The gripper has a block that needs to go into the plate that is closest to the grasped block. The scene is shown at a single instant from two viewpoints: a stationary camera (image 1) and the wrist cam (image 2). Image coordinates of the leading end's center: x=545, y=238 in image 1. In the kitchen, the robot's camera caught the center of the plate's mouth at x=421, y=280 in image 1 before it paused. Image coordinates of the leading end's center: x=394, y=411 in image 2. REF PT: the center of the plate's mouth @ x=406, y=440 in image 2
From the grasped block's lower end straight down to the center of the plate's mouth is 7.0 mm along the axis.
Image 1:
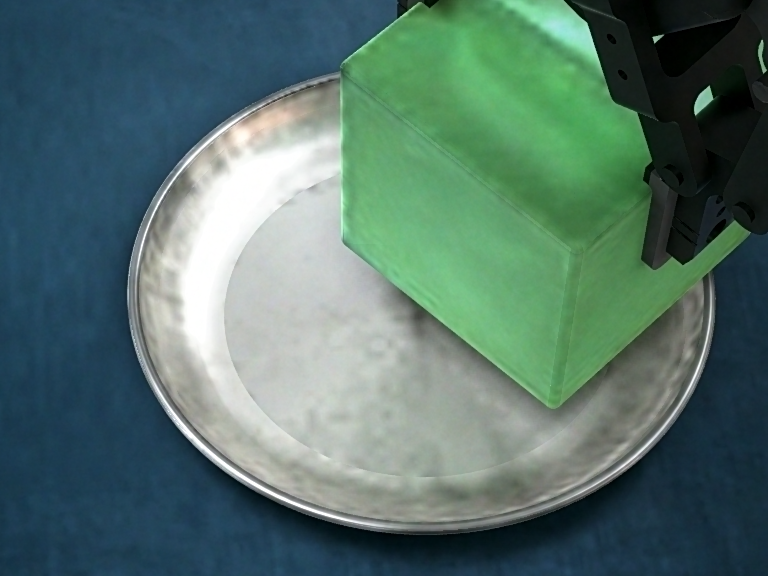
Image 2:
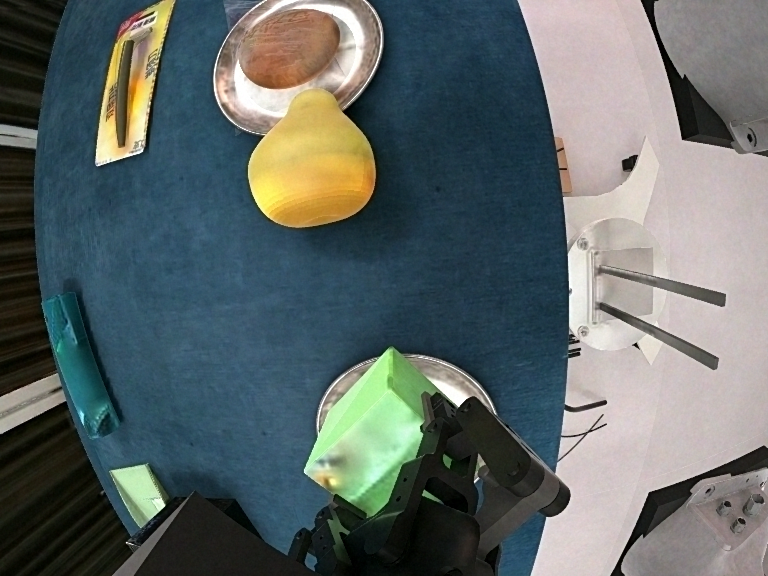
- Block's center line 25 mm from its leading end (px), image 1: x=553, y=182
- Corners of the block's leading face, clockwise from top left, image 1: x=339, y=240, x=547, y=67, x=750, y=236, x=543, y=422
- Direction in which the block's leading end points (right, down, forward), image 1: [-0.02, 0.49, 0.87]
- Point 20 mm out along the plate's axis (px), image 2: x=403, y=456
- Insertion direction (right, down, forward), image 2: [0.15, -0.15, 0.98]
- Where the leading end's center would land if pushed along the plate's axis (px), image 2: x=395, y=406
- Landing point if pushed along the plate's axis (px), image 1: x=544, y=256

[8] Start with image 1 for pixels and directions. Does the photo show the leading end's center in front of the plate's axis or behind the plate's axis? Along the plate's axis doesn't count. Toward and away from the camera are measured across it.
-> Behind

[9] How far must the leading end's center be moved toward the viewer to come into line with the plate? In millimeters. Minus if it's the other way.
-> 9.6

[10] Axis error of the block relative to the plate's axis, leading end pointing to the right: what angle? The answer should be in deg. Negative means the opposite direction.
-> -0.9

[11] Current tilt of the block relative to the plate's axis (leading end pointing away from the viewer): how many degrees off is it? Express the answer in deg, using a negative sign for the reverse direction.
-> 7.6

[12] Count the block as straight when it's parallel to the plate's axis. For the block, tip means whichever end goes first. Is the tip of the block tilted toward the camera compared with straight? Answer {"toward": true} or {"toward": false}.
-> {"toward": false}
